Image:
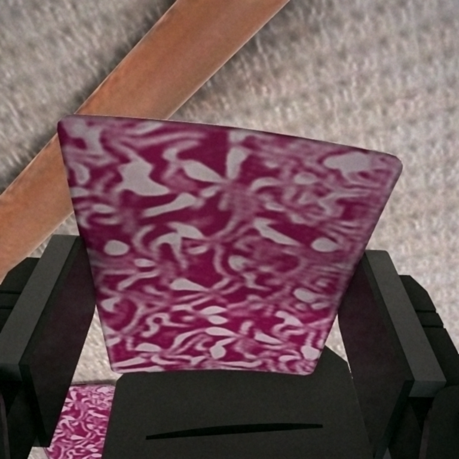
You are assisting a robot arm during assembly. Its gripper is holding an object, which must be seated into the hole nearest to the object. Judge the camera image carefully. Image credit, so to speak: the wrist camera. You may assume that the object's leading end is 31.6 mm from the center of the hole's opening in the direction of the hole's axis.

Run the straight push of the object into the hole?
Not yet. Tilt the object's rear end 6 degrees to the left and 15 degrees away from the viewer, pivoting on its leading end. Move the object 3.6 mm to the right and 2.6 mm away from the viewer. Then slide it straight in.
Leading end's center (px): [214, 372]
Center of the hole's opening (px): [233, 429]
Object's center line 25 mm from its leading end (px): [216, 327]
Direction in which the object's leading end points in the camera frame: [-0.05, 0.68, 0.73]
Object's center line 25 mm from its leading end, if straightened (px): [205, 308]
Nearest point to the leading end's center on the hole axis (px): [225, 363]
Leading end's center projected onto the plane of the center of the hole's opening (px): [223, 438]
